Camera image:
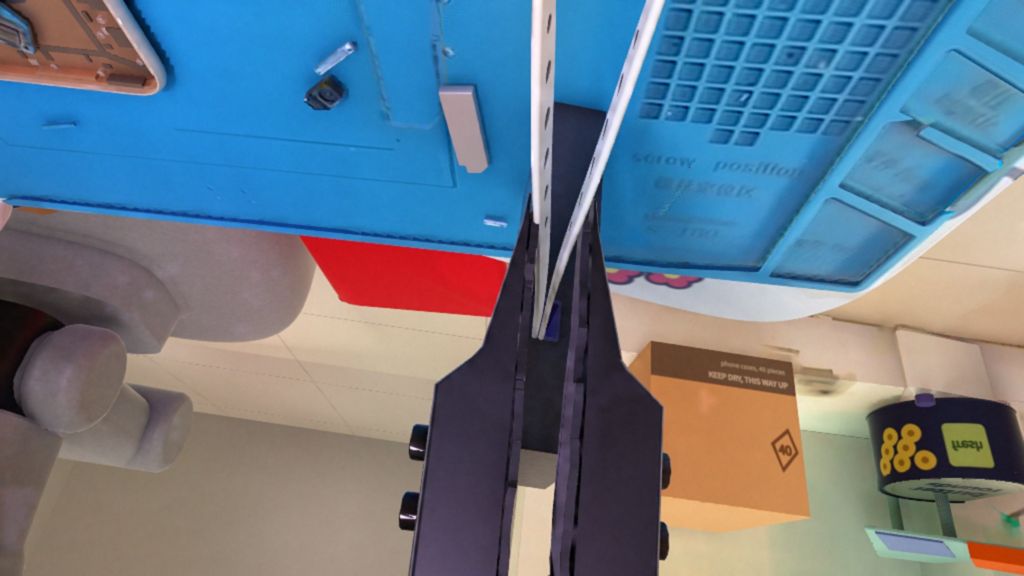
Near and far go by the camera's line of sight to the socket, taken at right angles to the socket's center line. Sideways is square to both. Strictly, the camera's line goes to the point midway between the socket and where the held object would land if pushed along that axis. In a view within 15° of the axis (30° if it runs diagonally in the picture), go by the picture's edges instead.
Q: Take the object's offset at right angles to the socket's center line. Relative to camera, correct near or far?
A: Far
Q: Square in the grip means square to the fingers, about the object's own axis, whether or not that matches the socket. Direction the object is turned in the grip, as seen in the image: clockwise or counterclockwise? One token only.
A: clockwise
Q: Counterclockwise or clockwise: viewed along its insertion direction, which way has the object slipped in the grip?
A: It has slipped clockwise in the grip.
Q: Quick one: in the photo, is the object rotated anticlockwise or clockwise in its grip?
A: It's rotated clockwise in its grip.
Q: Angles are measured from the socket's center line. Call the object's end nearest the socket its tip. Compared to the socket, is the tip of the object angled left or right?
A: Right.
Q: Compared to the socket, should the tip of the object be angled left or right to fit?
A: Left.
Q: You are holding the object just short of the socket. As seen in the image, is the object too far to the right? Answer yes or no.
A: No
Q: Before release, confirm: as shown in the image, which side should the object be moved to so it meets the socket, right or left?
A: Right
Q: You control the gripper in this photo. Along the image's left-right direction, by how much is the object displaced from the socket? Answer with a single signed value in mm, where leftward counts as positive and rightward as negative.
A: +0.7 mm
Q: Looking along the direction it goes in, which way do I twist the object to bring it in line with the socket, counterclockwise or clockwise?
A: Twist it 7° counterclockwise.
